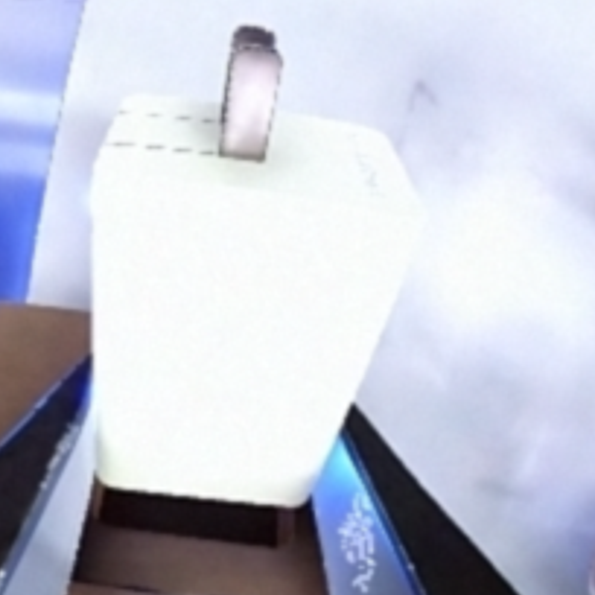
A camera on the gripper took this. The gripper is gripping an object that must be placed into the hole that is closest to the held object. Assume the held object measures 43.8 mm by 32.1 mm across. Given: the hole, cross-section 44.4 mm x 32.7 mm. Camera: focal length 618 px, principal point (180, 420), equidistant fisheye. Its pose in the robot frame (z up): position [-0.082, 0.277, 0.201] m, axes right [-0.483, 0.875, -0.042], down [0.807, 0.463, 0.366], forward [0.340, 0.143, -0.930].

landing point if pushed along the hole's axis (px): (200, 464)
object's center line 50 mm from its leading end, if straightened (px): (246, 248)

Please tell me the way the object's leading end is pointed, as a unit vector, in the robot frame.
[0.83, 0.33, -0.46]

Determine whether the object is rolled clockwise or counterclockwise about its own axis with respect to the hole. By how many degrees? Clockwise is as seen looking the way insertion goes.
counterclockwise, 2 degrees
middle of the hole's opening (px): (198, 472)
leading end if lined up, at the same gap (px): (204, 443)

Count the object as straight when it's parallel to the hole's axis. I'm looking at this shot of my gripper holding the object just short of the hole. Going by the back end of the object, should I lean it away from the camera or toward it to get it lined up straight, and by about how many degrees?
Toward the camera, 5°

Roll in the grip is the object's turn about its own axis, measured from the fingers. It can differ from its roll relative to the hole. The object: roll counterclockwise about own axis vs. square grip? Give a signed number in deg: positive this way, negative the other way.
-1

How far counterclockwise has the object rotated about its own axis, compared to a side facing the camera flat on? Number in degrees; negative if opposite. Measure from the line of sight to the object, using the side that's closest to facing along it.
6
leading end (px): (206, 435)
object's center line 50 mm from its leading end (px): (245, 233)

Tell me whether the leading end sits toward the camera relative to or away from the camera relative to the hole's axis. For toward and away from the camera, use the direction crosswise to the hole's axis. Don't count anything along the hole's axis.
away

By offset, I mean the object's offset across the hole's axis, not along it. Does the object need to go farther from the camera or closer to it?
Closer to the camera, by 2.1 mm.
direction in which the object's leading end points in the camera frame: [-0.09, 0.65, 0.75]

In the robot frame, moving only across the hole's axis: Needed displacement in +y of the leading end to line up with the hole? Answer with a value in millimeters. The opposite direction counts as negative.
0.2

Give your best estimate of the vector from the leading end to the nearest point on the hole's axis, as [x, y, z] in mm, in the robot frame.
[1.1, 0.2, 1.8]
